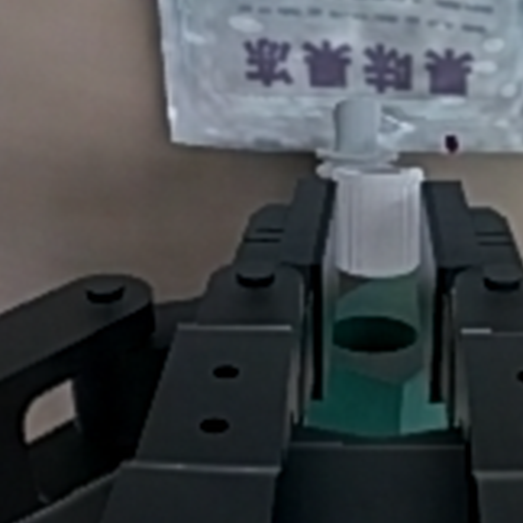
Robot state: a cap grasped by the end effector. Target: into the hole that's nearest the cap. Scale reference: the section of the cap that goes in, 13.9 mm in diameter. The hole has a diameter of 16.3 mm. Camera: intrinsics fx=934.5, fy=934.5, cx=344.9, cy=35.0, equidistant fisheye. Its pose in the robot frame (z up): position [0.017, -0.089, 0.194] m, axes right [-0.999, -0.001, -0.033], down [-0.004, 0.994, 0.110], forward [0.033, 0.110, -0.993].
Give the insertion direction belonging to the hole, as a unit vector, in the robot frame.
[0.03, 1.00, 0.00]

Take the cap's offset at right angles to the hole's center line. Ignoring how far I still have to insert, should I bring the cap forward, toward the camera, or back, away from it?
I should bring it back.

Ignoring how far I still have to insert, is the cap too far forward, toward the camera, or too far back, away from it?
It's too far forward.

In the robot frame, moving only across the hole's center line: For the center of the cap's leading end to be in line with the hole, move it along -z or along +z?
-z

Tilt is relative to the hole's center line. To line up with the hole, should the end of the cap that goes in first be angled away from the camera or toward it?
away

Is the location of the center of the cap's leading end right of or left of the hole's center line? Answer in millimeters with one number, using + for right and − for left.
+0.4

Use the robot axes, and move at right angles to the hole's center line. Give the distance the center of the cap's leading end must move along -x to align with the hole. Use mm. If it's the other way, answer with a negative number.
-0.3

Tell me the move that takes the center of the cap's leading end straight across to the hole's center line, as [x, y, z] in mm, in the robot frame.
[0.3, 0.0, -3.5]

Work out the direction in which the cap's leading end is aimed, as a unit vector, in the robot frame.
[0.01, 0.99, 0.17]

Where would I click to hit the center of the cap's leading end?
(376, 270)

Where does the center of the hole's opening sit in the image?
(372, 333)

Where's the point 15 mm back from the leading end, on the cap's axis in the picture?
(378, 182)

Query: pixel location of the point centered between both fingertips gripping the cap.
(378, 248)

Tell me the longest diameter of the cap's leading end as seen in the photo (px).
83 px

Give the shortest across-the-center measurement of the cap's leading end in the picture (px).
16 px

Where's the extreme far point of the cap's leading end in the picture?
(377, 262)

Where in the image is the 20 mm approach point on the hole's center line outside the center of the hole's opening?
(376, 227)

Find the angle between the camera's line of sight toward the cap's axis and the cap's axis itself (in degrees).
79°

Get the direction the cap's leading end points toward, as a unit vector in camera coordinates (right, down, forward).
[-0.01, 1.00, -0.06]

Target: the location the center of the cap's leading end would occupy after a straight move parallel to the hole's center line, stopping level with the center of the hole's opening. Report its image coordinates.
(373, 342)
